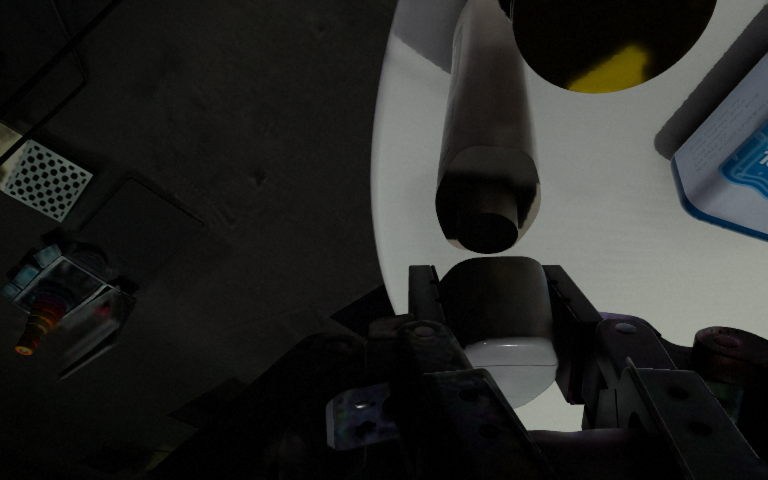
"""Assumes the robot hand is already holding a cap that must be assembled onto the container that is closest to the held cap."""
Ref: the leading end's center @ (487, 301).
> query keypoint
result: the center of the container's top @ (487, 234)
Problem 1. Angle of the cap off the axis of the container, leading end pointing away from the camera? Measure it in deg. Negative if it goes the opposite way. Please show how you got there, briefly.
If it were straight, the cap would be seen about 54° from end-on
It's seen about 62° from end-on
Its rear end leans 62 - 54 = 8° away from the camera, so its leading end points towards the camera
Answer: -8
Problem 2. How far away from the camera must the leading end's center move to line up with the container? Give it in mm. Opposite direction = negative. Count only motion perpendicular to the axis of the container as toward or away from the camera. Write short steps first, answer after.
Leading end at (487, 301), container at (487, 234)
Gap along the axis ≈ 22.5 mm
Pushed straight on, it lands at (487, 240)
Its miss has a component of 6.0 px away from the camera
Scale that way ≈ 2.25 px/mm
Offset = 6.0 / 2.25 = 2.7 mm
Answer: -2.7
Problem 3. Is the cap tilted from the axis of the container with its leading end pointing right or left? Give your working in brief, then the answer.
Leading end at (487, 301)
20 mm back along its center line: (497, 370)
If it were straight, that would be at (486, 366)
The difference has a component of 11.0 px right
At about 4.02 px/mm, that's 11.0 / 4.02 = 2.7 mm
Its rear end leans asin(2.7 / 20) = 8° that way, so its leading end points left
Answer: Left
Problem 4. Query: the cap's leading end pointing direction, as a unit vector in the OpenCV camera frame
[-0.03, -0.82, 0.57]
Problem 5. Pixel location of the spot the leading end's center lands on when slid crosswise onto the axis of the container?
(486, 295)
